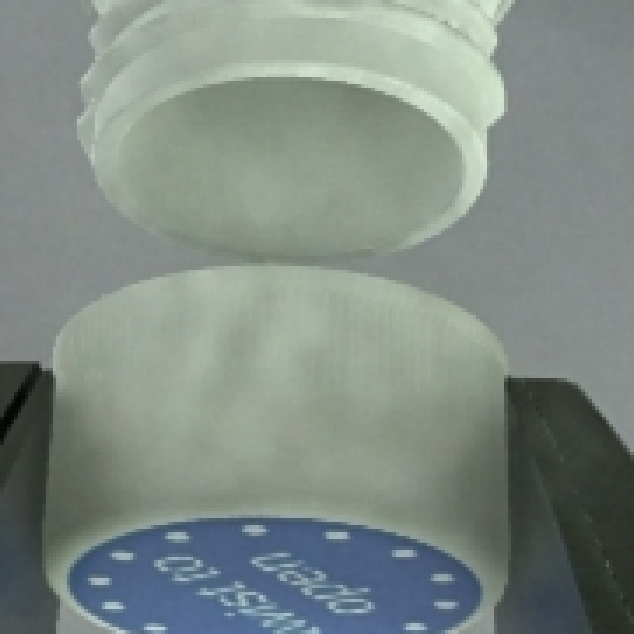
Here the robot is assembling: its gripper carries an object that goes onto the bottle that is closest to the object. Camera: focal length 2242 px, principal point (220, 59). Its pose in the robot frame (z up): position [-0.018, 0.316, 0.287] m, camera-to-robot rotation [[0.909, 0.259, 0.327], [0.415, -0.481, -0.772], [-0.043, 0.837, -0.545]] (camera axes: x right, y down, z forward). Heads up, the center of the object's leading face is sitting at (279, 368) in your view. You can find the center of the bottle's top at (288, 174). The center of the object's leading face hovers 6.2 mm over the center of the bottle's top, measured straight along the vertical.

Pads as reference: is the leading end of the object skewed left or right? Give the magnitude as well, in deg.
0°

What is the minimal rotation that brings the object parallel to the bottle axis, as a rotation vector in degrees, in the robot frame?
[0, -1, 0]

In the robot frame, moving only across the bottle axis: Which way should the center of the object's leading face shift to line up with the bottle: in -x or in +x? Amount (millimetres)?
-x, 6.2 mm

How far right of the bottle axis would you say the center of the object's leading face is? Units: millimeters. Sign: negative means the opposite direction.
-0.2

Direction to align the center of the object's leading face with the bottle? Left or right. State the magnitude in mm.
right, 0.2 mm

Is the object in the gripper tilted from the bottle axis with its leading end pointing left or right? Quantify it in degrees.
0°

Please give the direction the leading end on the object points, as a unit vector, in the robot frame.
[-0.01, 0.01, -1.00]

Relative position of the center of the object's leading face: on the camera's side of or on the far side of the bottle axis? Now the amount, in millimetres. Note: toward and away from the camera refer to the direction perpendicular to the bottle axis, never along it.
far side, 15.0 mm

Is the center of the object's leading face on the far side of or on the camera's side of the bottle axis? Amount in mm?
far side, 15.0 mm

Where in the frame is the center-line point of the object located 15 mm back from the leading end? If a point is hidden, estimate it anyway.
(274, 585)

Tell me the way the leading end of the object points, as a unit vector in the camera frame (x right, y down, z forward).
[0.04, -0.84, 0.54]

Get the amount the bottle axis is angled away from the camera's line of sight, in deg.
60°

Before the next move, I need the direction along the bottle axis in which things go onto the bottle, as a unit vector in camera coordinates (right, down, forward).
[0.04, -0.84, 0.54]

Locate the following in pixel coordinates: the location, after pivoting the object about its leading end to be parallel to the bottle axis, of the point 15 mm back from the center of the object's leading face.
(272, 584)

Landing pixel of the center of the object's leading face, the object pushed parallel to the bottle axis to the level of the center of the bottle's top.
(282, 285)

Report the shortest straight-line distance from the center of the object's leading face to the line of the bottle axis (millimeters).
15.0 mm
